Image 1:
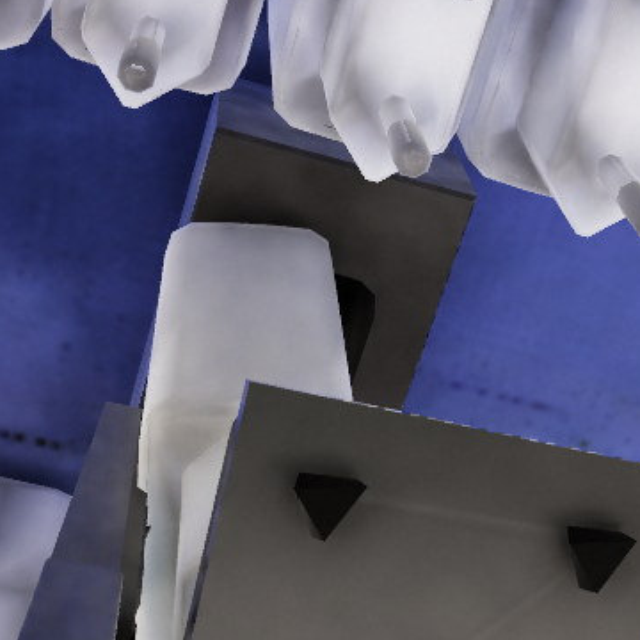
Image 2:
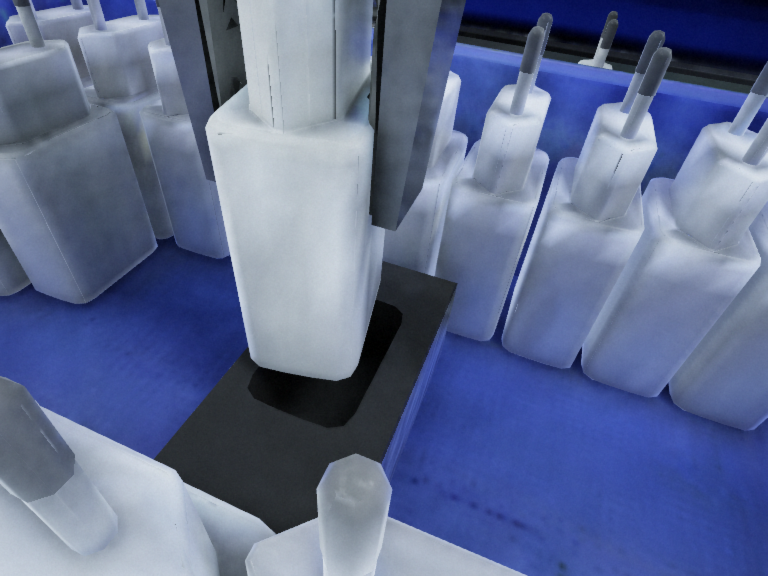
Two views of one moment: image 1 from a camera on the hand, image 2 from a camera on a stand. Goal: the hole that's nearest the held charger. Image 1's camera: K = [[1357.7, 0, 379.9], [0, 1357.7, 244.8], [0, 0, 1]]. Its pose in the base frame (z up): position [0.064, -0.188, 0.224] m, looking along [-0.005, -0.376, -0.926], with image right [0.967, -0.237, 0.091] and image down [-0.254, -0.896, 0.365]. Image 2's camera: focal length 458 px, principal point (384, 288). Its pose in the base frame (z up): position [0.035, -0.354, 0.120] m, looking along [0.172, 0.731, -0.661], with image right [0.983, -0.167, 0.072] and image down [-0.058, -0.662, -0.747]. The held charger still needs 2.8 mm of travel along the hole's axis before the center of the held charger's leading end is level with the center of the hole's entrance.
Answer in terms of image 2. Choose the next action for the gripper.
Roll the held charger 12 degrees clockwise, as seen from its tail end. Shift the held charger 2.3 mm right and 8.5 mm closer to the camera. Then slide it straight in.

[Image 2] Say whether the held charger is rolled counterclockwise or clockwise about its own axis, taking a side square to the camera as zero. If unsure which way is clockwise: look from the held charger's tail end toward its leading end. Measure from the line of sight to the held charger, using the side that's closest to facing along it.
clockwise
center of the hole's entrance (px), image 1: (269, 381)
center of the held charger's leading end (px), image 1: (243, 343)
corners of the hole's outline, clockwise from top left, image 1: (225, 245), (385, 285), (310, 507), (159, 474)
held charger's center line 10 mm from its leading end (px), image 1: (243, 375)
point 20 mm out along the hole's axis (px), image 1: (272, 447)
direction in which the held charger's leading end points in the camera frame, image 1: [-0.09, -0.38, 0.92]
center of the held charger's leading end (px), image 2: (322, 313)
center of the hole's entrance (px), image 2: (332, 347)
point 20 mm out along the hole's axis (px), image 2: (332, 284)
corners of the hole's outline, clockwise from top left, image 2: (324, 282), (408, 309), (343, 435), (238, 393)
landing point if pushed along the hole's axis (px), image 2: (322, 321)
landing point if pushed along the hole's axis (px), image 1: (243, 335)

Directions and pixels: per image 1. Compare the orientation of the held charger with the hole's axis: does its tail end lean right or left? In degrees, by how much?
0 degrees

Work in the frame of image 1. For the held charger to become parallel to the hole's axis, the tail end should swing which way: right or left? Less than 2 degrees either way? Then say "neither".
neither
